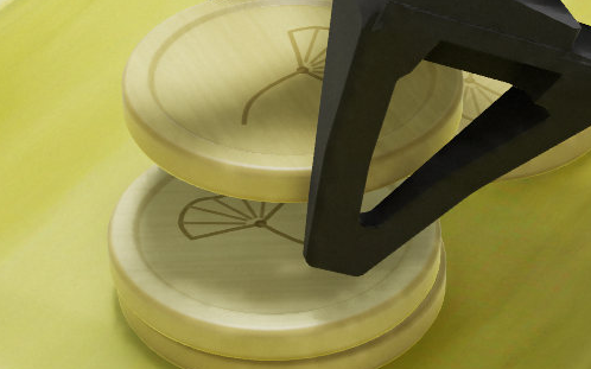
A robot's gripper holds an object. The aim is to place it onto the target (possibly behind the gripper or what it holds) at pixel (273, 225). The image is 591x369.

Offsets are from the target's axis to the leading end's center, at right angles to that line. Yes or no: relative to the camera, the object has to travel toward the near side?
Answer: Yes
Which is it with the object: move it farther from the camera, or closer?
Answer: Move it closer to the camera, 9.2 mm.
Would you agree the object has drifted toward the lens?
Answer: No
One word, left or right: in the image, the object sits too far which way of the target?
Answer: right
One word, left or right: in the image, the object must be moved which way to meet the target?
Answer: left
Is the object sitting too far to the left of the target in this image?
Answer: No
